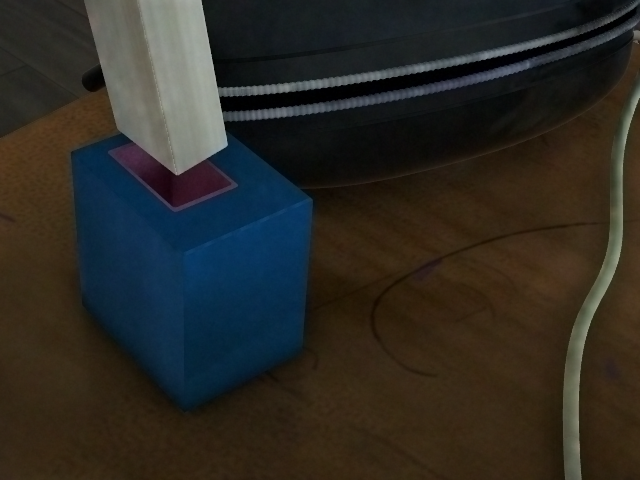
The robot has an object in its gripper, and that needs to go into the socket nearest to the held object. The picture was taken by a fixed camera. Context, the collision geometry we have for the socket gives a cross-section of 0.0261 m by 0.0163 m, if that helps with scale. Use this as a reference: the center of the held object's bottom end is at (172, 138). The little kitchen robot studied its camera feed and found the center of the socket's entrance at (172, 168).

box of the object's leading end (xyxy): [116, 101, 229, 177]
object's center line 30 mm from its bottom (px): (147, 29)
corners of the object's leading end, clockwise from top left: (116, 129), (167, 101), (229, 146), (177, 177)
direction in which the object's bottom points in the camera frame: [0.09, 0.72, 0.69]
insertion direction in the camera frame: [-0.06, 0.78, 0.62]
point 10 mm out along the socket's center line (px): (171, 133)
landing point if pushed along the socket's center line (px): (172, 168)
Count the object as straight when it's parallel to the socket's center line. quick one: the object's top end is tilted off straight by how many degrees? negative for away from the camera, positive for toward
+4°
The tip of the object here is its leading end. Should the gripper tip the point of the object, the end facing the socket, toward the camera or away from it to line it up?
Toward the camera
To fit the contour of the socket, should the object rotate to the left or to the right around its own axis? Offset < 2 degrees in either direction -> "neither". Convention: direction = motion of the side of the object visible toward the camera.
neither
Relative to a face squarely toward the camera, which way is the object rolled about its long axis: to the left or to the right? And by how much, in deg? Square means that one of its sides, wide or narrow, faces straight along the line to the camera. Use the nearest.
right, 28 degrees
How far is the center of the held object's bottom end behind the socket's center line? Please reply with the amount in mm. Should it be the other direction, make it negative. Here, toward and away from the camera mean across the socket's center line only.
0.1
